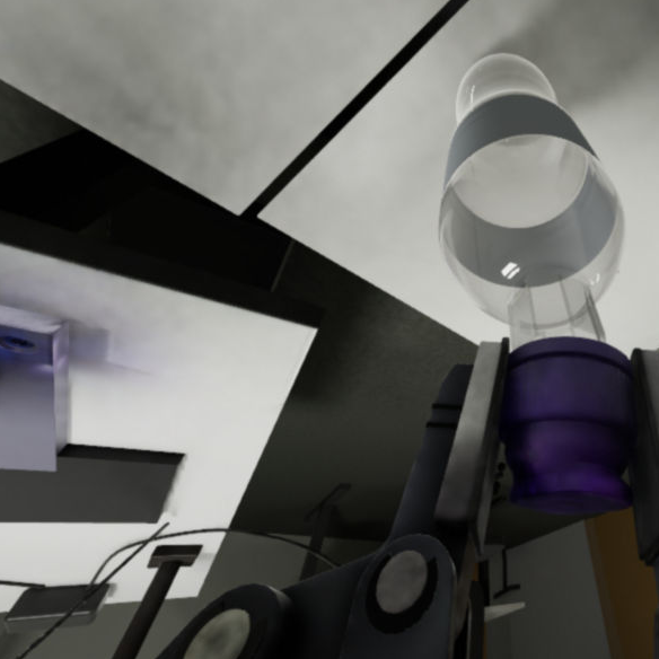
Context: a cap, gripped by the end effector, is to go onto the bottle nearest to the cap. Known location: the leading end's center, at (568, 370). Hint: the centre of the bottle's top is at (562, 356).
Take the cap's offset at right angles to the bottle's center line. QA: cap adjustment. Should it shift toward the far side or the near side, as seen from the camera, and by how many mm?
Far side, 4 mm
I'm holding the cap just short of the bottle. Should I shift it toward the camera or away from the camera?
I should shift it away from the camera.
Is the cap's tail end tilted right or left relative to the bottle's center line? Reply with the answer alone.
left
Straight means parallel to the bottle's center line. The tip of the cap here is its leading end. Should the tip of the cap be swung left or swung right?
It should be swung left.
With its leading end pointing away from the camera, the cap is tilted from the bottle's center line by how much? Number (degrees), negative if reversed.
-4
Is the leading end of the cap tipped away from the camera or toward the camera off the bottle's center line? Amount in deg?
toward, 4°
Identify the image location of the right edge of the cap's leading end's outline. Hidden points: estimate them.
(633, 368)
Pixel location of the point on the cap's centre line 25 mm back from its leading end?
(566, 484)
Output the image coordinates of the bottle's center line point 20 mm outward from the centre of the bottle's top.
(579, 428)
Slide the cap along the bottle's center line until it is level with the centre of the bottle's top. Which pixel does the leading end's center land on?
(563, 348)
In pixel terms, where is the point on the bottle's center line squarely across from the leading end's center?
(567, 378)
